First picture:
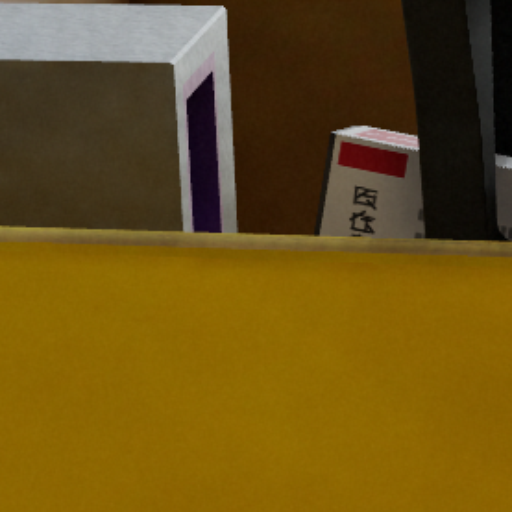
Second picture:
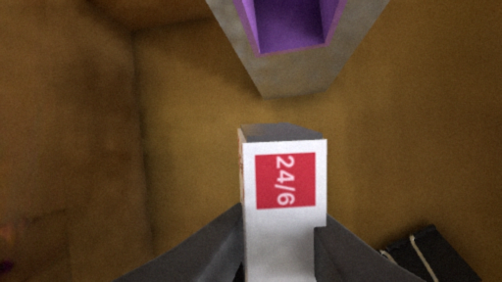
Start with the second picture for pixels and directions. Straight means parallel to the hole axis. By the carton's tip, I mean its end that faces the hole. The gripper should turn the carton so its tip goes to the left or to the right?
So the tip goes to the left.
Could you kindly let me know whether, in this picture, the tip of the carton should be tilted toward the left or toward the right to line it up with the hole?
The tip should be tilted toward the left.
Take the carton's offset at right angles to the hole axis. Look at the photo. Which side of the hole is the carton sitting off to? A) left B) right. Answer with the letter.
A
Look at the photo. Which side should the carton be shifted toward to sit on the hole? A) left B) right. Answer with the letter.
B
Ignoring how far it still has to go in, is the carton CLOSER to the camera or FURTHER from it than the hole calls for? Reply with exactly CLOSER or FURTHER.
FURTHER
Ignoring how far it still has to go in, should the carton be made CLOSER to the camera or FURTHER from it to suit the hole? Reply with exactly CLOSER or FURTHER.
CLOSER
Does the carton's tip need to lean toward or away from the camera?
It needs to lean away from the camera.
